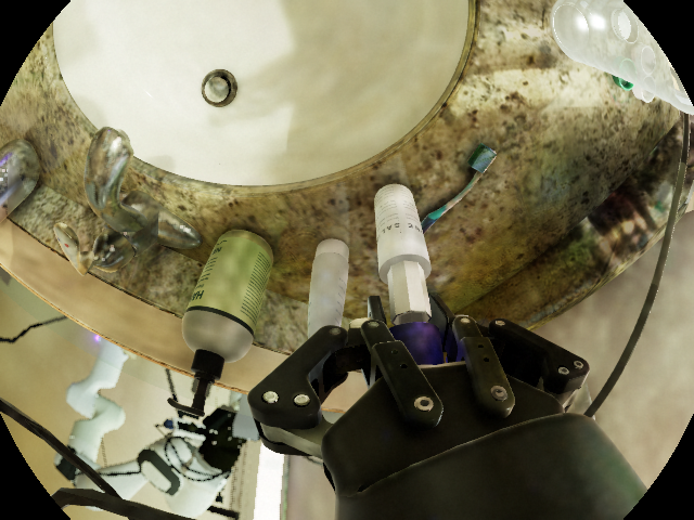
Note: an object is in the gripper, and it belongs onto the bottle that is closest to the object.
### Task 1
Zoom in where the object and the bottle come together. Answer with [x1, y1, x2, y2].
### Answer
[350, 280, 460, 390]
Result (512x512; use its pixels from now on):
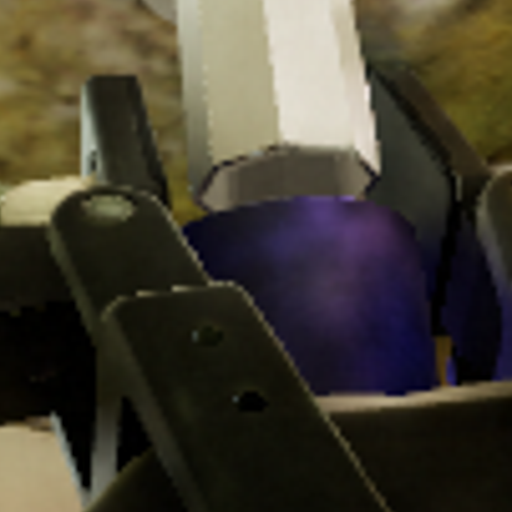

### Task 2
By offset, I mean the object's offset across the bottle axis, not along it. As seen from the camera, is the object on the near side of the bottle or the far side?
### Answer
far

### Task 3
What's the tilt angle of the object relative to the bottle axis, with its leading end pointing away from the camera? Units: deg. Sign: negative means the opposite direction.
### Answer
0

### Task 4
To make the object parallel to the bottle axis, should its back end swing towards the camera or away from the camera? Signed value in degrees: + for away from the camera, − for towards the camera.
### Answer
0

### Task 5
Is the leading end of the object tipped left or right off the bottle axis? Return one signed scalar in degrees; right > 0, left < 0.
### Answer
-1

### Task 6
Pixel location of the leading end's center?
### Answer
(278, 261)

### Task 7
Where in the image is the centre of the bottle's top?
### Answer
(287, 190)

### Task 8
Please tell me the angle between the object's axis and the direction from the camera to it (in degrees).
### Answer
65°

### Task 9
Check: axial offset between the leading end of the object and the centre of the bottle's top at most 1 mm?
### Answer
No

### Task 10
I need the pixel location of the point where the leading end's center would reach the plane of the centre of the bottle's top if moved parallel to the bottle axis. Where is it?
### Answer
(274, 215)
